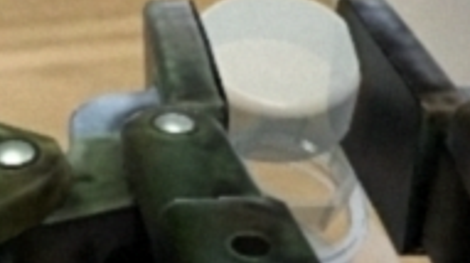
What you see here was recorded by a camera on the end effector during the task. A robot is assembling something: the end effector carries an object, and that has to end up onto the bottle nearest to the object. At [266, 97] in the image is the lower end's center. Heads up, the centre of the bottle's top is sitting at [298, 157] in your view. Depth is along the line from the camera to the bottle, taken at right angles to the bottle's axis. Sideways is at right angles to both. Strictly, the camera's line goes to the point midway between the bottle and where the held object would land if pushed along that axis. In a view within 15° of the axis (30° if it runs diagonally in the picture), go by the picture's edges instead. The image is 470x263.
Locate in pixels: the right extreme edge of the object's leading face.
[351, 122]
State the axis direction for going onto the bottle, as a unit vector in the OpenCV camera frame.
[-0.05, 0.69, 0.72]
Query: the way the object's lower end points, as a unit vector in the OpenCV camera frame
[0.04, 0.73, 0.68]
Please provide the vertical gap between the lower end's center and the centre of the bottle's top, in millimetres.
17 mm
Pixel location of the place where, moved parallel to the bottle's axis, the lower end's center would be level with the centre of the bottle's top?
[243, 165]
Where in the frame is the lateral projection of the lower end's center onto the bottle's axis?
[324, 90]
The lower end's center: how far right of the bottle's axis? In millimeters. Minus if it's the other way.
-8
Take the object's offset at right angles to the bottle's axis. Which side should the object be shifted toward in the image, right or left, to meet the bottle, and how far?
Right, 8 mm
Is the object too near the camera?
Yes
